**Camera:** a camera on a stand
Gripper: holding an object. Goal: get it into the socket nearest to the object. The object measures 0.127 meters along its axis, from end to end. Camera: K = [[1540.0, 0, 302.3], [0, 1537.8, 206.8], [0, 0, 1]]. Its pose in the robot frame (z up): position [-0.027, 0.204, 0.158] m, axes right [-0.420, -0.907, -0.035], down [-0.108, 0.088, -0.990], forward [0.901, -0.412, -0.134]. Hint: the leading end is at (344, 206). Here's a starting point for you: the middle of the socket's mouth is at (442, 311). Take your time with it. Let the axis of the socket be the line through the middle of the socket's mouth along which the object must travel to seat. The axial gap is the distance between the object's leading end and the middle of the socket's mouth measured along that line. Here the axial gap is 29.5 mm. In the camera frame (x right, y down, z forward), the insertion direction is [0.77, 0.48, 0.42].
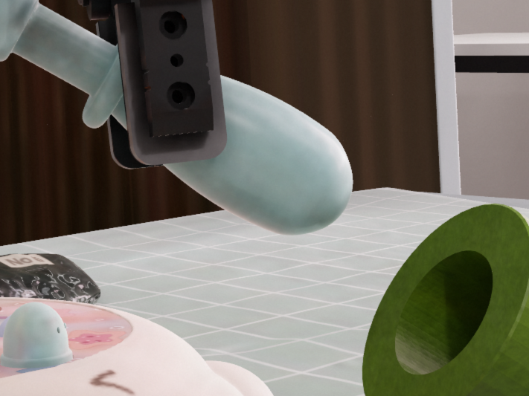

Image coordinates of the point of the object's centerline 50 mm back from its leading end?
(169, 109)
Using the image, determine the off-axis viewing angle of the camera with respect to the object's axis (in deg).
76.2°
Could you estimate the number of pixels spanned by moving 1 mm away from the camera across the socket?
2.1
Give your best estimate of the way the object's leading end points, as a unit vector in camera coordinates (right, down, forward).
[0.86, 0.47, 0.21]
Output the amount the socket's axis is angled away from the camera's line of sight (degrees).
58.9°
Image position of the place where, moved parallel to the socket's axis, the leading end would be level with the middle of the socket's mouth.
(431, 261)
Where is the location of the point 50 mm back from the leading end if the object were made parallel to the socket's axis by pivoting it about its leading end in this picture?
(184, 104)
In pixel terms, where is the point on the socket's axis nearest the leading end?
(352, 255)
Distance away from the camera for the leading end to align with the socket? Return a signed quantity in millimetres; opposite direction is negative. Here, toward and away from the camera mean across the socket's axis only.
-17.9
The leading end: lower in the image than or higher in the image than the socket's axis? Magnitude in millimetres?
higher, 9.3 mm
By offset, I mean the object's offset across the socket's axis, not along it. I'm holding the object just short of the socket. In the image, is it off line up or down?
up
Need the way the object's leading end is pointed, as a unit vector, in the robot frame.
[-0.22, -0.82, -0.52]
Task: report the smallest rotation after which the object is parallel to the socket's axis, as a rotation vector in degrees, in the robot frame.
[2, -7, 10]
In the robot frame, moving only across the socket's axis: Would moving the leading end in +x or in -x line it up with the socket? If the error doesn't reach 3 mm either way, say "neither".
-x
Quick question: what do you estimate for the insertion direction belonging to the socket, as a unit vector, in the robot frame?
[0.00, -0.83, -0.56]
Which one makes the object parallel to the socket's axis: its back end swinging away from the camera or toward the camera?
toward
